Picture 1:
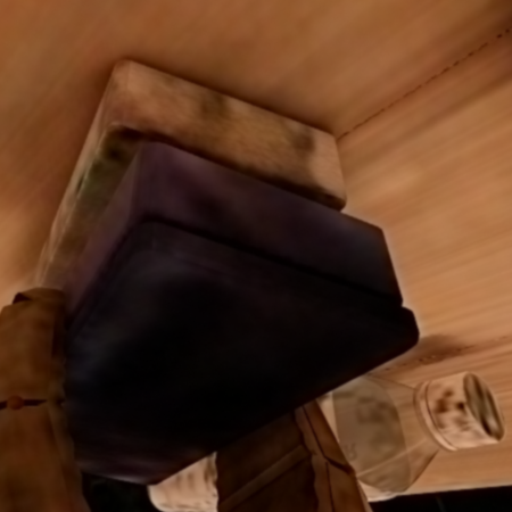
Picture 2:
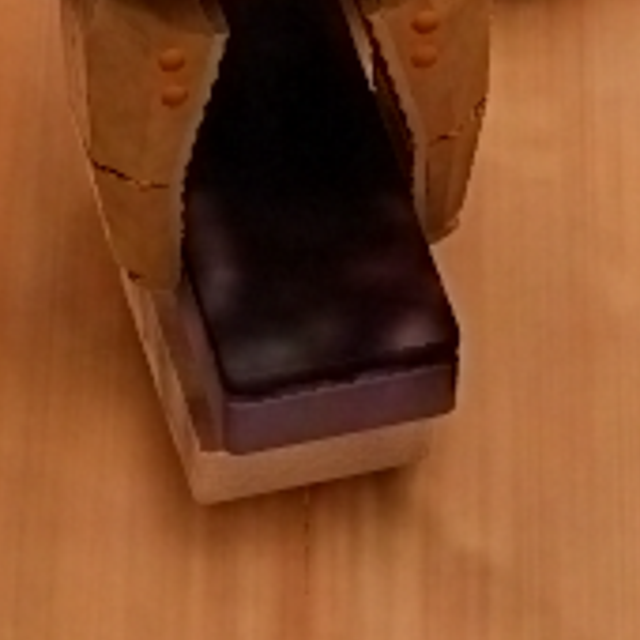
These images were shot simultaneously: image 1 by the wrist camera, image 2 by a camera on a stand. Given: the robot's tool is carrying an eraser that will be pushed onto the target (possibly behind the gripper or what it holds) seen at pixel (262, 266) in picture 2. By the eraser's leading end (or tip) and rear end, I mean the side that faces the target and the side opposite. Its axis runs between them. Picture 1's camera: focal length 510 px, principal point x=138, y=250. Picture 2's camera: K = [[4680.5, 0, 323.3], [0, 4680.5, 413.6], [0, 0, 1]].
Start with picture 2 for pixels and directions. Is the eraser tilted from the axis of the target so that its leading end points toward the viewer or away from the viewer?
toward

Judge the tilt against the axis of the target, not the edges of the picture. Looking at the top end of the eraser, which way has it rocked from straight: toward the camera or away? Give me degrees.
Away from the camera, 3°

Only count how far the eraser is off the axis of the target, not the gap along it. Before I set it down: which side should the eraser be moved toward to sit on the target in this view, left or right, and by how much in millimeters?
Left, 3.6 millimeters

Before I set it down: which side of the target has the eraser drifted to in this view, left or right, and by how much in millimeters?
Right, 3.6 millimeters

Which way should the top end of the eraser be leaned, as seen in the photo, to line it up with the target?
Right

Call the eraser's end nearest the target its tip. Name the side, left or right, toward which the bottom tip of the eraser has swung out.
right

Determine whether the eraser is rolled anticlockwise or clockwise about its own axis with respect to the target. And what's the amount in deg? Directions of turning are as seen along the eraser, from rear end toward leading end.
2° clockwise

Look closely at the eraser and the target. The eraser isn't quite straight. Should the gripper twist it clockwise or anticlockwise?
anticlockwise

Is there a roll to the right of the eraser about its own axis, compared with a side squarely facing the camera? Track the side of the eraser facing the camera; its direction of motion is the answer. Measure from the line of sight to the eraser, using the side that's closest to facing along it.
yes

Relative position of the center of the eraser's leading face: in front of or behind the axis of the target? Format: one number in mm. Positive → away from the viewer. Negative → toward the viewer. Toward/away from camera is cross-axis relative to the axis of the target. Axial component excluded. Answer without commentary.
-3.1
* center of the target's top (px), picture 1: x=153, y=276
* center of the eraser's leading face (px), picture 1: x=152, y=320
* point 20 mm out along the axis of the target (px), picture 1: x=149, y=335
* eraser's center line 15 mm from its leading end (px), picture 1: x=149, y=365
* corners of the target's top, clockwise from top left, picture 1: x=108, y=119, x=357, y=203, x=176, y=357, x=22, y=323
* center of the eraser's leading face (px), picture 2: x=278, y=247
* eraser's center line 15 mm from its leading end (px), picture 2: x=279, y=209
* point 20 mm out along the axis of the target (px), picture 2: x=267, y=219
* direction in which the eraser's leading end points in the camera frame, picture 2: [-0.02, 0.62, 0.78]
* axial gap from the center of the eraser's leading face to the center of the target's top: 12.6 mm
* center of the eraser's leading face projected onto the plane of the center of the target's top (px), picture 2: x=275, y=277
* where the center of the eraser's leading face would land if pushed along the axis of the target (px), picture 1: x=155, y=284
